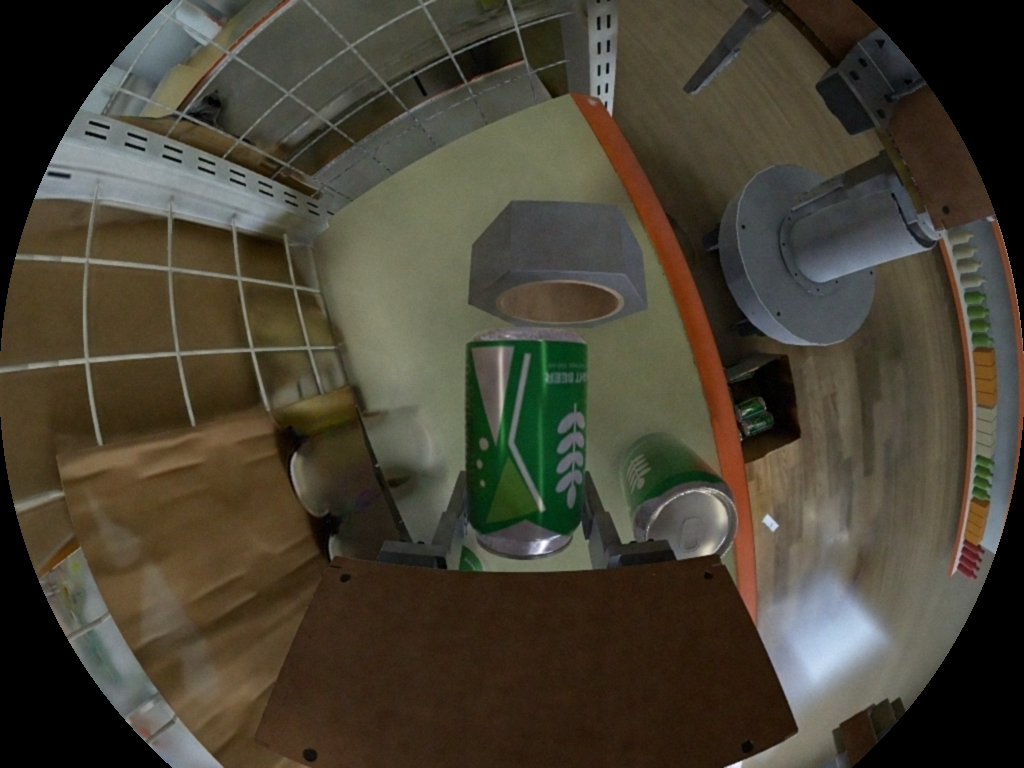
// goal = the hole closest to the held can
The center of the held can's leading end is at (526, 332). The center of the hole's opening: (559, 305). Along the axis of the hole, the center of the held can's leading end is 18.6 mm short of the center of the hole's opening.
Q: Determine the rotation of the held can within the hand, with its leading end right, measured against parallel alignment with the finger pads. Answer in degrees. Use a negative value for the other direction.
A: 0
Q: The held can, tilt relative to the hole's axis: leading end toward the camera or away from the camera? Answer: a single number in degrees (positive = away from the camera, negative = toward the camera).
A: -10
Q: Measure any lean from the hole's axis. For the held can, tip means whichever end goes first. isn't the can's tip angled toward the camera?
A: yes
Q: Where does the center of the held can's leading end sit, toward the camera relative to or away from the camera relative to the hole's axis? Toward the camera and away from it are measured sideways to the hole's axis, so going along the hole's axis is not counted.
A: toward
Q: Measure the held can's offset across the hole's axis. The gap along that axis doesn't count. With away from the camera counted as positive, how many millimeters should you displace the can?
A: 11.5 mm
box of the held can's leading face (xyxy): [475, 326, 577, 336]
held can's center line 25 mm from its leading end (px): (526, 381)
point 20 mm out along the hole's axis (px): (560, 340)
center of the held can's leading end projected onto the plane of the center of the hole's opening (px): (527, 298)
